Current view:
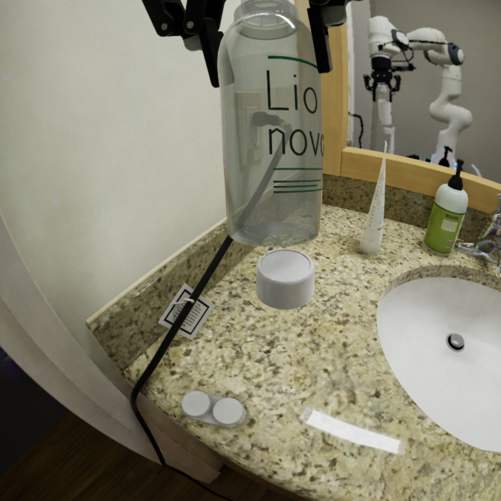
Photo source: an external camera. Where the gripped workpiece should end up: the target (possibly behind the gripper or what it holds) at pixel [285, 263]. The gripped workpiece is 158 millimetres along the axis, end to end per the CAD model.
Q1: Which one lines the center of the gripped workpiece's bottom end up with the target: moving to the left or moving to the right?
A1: right
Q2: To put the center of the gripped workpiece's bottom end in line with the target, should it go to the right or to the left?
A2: right
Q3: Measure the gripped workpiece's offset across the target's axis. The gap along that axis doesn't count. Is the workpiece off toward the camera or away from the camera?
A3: away from the camera
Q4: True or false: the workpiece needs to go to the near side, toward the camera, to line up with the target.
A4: True
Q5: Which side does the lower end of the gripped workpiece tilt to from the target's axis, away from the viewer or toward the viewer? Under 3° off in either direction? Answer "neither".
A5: toward
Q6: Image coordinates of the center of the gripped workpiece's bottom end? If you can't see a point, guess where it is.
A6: (273, 234)
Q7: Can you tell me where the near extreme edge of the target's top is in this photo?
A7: (285, 282)
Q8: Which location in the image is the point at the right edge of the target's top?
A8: (314, 263)
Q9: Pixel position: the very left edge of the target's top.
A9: (256, 263)
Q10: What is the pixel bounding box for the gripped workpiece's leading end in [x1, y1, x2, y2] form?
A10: [229, 224, 318, 248]
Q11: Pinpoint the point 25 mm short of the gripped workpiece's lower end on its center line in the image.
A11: (273, 193)
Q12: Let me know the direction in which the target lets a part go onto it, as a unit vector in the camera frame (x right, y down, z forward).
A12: [0.06, 0.83, 0.56]
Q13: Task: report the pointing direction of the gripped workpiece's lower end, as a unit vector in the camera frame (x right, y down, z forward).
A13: [0.03, 0.94, 0.33]
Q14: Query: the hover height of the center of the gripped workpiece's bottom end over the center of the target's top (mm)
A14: 9.4 mm
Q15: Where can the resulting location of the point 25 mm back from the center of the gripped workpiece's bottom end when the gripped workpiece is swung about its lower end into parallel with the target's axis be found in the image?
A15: (273, 196)
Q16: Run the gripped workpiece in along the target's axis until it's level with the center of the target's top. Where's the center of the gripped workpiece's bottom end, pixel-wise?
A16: (273, 247)
